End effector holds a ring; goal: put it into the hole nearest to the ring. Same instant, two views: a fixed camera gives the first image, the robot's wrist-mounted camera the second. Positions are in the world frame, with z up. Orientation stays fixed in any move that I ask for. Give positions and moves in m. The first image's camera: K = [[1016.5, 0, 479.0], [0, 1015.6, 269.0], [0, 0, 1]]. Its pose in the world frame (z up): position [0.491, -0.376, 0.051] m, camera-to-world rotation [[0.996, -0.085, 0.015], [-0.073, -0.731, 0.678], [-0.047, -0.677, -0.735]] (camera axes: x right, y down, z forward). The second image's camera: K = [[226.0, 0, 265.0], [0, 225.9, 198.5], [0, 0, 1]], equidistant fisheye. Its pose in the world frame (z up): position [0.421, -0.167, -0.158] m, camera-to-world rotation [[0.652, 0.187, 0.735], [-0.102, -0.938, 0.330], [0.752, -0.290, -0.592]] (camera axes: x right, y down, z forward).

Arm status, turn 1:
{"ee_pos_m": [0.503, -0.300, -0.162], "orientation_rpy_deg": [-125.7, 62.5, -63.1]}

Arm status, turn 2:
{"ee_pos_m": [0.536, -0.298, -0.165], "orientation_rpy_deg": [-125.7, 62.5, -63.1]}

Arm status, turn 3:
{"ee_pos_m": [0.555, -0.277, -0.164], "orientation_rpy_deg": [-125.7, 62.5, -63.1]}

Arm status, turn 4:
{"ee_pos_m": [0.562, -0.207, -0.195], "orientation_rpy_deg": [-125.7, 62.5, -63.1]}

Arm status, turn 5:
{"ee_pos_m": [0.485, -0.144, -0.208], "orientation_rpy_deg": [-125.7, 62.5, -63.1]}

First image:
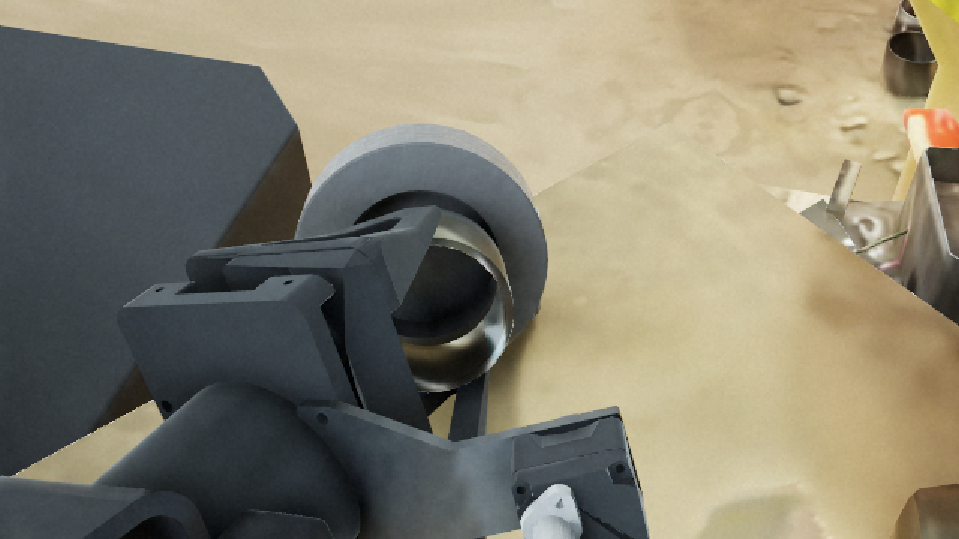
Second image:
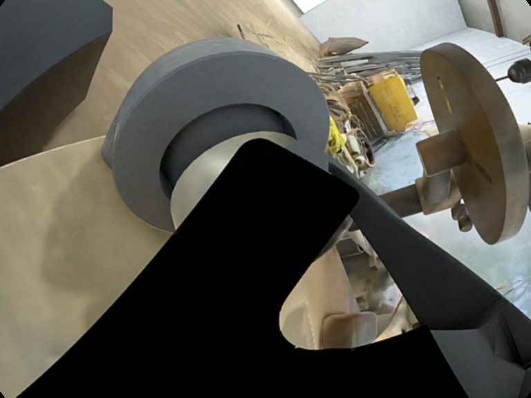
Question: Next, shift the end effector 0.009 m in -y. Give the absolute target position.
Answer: [0.485, -0.153, -0.208]

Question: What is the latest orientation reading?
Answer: [-125.7, 62.5, -63.1]

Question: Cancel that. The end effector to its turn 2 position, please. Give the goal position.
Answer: [0.536, -0.298, -0.165]
